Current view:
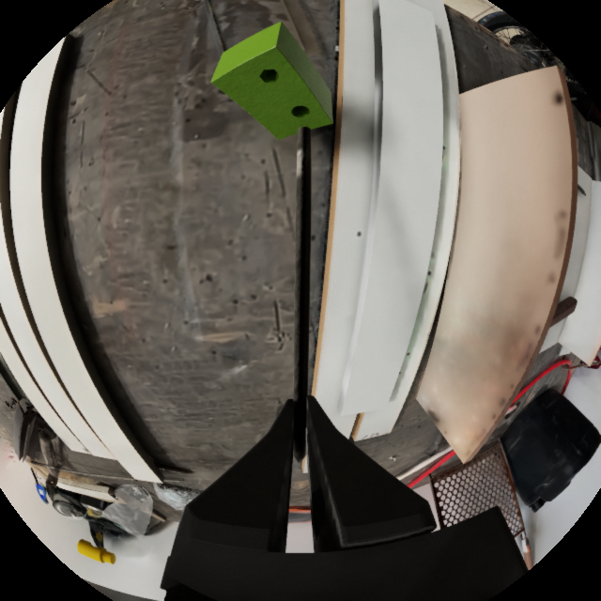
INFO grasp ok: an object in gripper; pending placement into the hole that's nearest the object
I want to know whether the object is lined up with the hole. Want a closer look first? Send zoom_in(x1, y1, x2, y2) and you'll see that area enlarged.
zoom_in(250, 70, 350, 170)
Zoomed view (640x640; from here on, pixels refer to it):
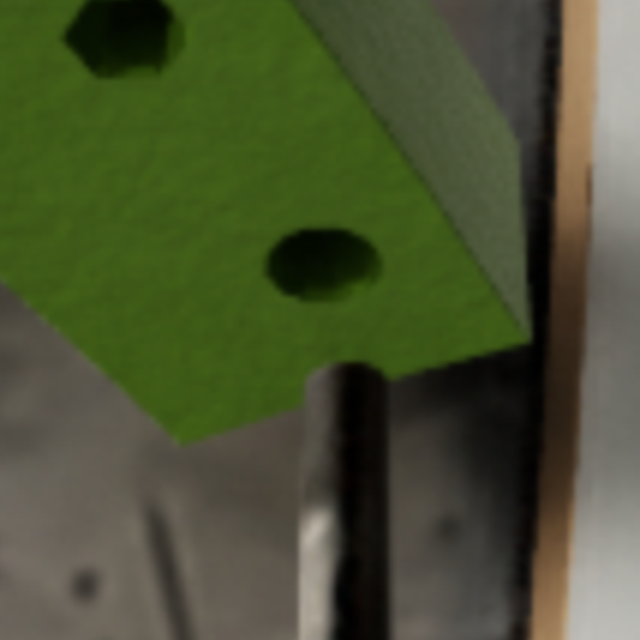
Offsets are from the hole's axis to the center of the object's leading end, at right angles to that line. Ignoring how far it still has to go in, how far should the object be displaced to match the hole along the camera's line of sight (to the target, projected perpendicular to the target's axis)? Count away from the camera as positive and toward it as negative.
+6.3 mm
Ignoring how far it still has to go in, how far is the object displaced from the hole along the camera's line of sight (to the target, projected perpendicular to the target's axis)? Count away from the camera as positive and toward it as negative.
-6.3 mm
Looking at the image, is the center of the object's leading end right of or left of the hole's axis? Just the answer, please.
right
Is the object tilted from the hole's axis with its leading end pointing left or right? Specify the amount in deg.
0°
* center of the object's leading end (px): [347, 387]
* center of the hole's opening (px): [323, 266]
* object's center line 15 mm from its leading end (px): [345, 534]
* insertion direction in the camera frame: [0.02, -1.00, 0.03]
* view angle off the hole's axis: 44°
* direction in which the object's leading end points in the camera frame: [0.01, -1.00, -0.01]
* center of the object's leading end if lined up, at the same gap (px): [317, 434]
